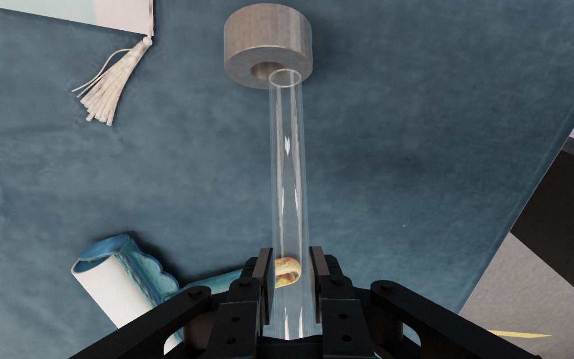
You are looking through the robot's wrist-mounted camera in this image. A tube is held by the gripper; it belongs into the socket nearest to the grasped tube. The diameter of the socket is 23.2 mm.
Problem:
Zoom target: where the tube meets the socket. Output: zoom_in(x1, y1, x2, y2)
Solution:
zoom_in(130, 0, 340, 210)
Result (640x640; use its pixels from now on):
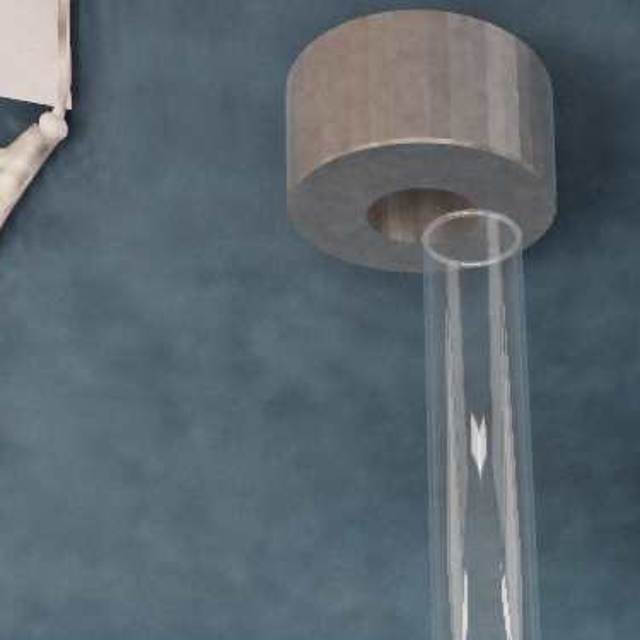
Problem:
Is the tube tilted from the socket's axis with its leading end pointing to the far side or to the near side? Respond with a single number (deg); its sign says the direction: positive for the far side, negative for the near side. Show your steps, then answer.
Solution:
If it were straight, the tube would be seen about 64° from end-on
It's seen about 59° from end-on
Its back end leans 64 - 59 = 5° to the near side, so its leading end points to the far side
Answer: +5
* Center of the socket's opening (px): (423, 217)
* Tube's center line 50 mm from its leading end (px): (480, 475)
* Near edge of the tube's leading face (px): (472, 207)
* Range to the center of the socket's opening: 18.7 cm
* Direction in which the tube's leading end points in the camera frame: [-0.03, -0.98, 0.19]
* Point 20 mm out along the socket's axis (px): (425, 312)
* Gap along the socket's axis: 5.2 mm
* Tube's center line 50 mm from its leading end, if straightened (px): (479, 480)
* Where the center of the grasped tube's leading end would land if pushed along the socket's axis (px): (471, 212)
